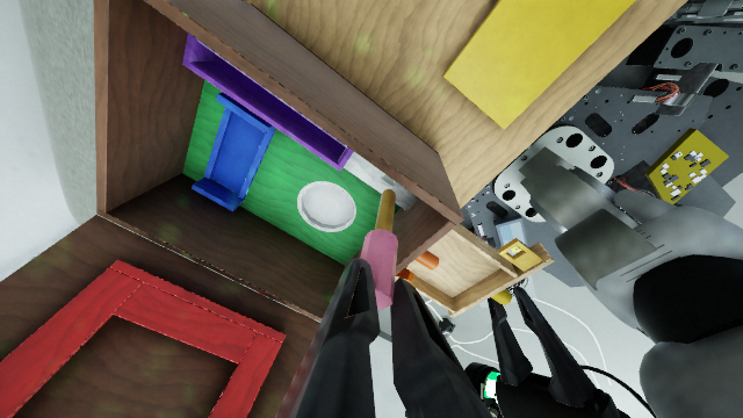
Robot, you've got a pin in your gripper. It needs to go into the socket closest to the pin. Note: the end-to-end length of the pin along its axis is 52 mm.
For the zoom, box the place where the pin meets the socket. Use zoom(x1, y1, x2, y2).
zoom(340, 130, 460, 250)
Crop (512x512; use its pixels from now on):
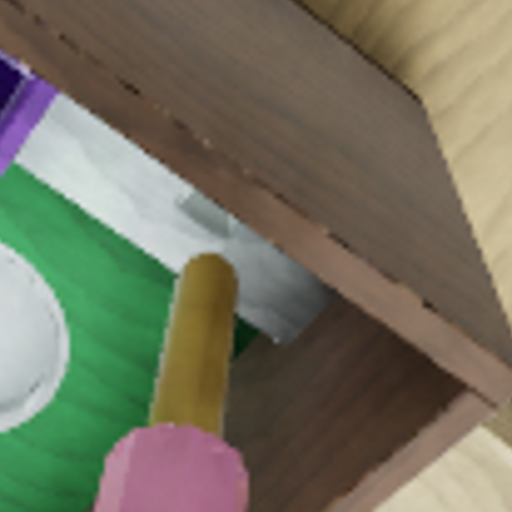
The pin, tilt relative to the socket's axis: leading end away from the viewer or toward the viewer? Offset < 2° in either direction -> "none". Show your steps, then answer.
If it were straight, the pin would be seen about 28° from end-on
It's seen about 36° from end-on
Its tail end leans 36 - 28 = 8° away from the viewer, so its leading end points toward the viewer
Answer: Toward
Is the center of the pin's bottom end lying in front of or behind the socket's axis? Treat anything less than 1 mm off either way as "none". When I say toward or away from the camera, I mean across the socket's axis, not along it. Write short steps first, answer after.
Leading end at [211, 262], socket at [223, 199]
Gap along the axis ≈ 20.9 mm
Pushed straight in, it lands at [218, 181]
Its miss has a component of 17.8 px toward the viewer
Scale that way ≈ 7.49 px/mm
Offset = 17.8 / 7.49 = 2.4 mm
Answer: In front
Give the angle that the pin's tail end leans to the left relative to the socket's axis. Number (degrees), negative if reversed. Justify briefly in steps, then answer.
Leading end at [211, 262]
30 mm back along its center line: [176, 477]
If it were straight, that would be at [194, 442]
The difference has a component of 15.1 px to the left
At about 12.38 px/mm, that's 15.1 / 12.38 = 1.2 mm
Its tail end leans asin(1.2 / 30) = 2° that way, so its leading end points to the right
Answer: 2
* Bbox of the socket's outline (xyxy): [177, 155, 270, 241]
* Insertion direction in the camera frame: [0.11, -0.54, 0.83]
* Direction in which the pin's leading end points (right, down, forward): [0.15, -0.64, 0.75]
